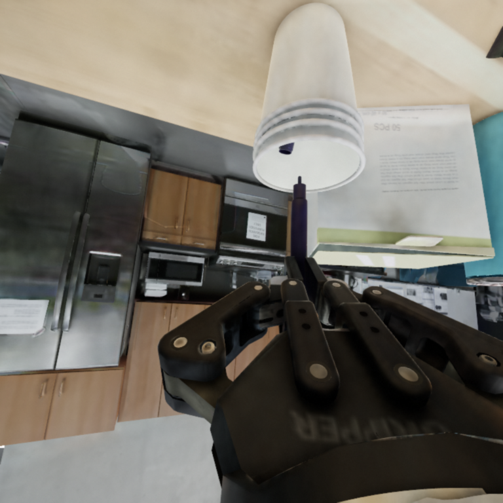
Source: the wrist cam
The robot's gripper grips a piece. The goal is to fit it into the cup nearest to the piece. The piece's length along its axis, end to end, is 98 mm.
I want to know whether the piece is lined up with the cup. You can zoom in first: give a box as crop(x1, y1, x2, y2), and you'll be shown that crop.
crop(220, 40, 440, 260)
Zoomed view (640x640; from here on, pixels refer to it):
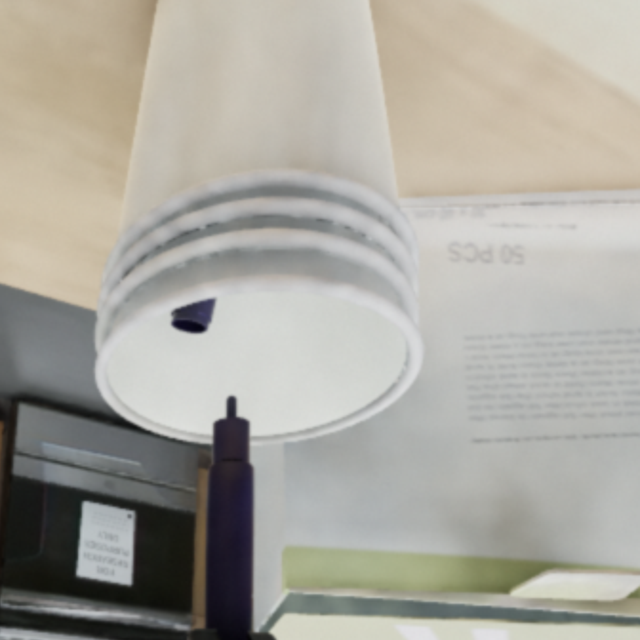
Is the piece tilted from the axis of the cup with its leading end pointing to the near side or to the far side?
Near side
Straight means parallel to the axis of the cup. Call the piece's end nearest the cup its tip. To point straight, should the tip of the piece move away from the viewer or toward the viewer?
away
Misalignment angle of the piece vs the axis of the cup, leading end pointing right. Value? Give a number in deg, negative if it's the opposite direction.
0
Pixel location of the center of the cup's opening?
[250, 383]
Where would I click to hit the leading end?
[231, 395]
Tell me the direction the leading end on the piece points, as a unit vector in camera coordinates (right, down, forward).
[0.03, -0.99, 0.10]
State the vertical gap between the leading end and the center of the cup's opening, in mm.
3.3 mm
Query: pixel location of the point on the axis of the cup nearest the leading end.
[249, 395]
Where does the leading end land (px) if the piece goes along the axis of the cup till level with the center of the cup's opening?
[232, 383]
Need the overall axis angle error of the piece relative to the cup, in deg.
4 deg
